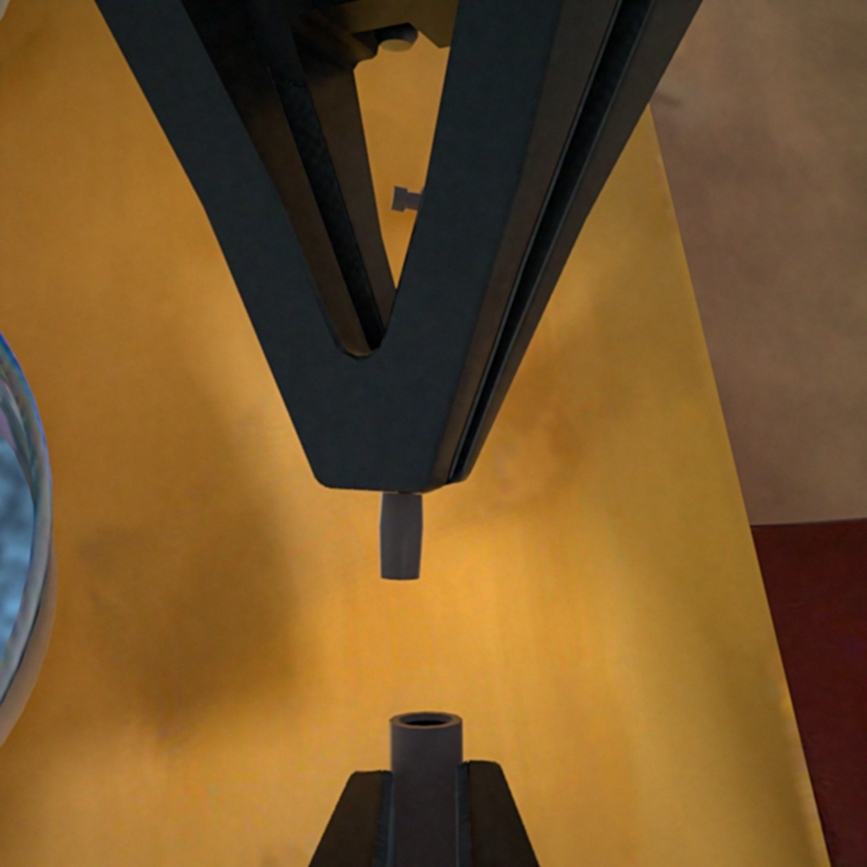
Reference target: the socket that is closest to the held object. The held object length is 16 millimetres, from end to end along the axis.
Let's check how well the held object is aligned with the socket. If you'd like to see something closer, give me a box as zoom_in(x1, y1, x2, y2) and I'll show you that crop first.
zoom_in(200, 440, 590, 830)
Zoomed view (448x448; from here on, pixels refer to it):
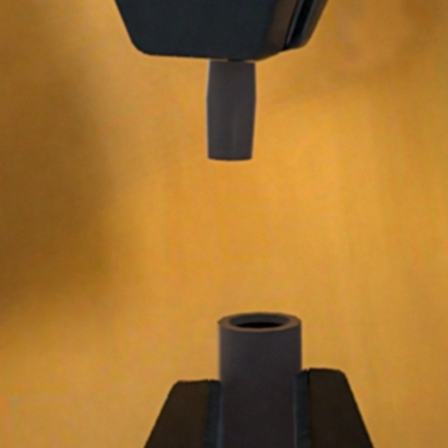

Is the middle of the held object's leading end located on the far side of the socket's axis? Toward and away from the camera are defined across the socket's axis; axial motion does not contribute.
no

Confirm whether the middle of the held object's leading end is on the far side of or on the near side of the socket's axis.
near side

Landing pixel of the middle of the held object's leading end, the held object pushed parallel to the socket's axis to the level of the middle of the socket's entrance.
[228, 325]

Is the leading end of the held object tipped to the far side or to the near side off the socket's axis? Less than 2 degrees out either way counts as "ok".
far side

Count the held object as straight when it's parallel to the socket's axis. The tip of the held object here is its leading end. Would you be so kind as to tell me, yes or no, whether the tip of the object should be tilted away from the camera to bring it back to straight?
No

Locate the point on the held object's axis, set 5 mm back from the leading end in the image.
[230, 108]

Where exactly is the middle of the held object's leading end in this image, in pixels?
[229, 158]

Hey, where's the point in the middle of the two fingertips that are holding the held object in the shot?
[232, 51]

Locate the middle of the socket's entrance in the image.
[258, 322]
